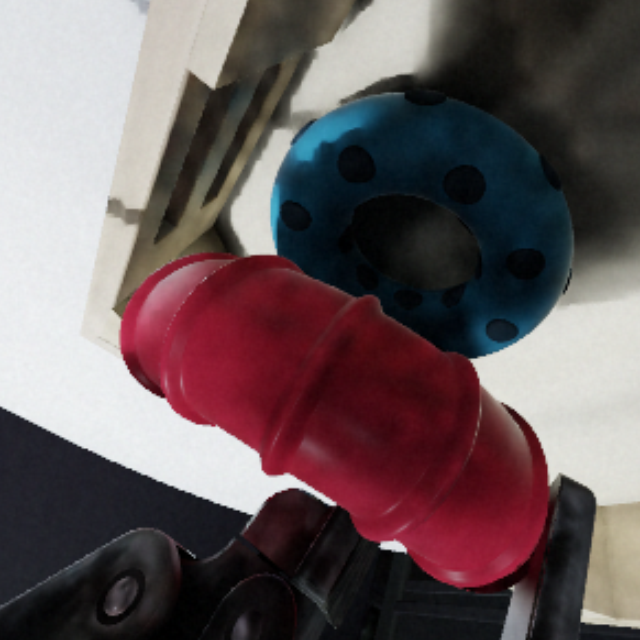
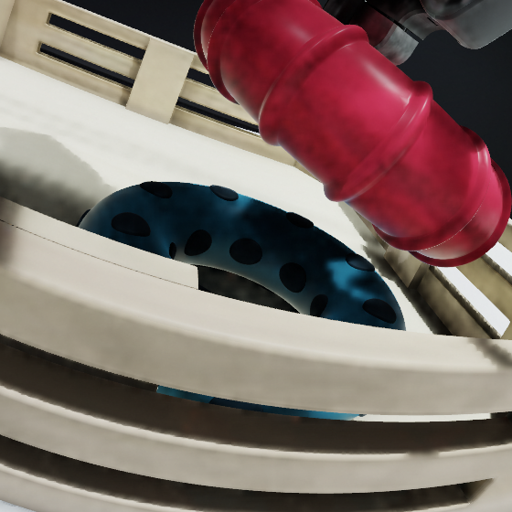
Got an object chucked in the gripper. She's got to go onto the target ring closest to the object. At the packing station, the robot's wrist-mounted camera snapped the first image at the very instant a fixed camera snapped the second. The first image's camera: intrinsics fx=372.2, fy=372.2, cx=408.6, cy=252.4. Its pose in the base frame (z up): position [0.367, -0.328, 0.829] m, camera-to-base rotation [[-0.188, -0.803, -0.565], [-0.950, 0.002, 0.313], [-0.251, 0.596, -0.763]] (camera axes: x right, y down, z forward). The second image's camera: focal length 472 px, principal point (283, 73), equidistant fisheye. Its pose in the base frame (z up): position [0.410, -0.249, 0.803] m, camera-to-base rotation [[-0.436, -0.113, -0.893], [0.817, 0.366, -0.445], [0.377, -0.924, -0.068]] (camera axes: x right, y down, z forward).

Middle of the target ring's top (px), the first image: (400, 278)
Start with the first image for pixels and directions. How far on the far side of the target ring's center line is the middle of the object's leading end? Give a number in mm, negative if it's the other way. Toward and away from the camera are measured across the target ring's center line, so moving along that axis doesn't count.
5.3
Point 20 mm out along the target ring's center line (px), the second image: (290, 181)
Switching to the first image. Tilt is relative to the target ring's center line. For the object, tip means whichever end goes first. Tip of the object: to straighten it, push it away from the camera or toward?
Away
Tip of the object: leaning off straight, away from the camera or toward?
Toward
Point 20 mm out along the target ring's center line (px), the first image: (379, 329)
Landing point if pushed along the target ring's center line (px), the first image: (396, 290)
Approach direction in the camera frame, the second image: [-0.38, 0.92, 0.07]
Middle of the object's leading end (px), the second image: (315, 161)
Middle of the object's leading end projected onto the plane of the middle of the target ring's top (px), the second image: (277, 247)
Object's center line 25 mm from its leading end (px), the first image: (307, 462)
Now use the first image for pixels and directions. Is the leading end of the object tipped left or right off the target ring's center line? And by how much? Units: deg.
Right, 8.4°
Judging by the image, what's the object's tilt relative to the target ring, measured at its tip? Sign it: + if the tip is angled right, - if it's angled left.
8.4°
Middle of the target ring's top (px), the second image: (262, 246)
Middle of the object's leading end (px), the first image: (366, 362)
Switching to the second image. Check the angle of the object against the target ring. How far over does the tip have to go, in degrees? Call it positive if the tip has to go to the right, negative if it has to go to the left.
+18.3°
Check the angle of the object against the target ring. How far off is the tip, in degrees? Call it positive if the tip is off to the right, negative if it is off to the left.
-18.3°
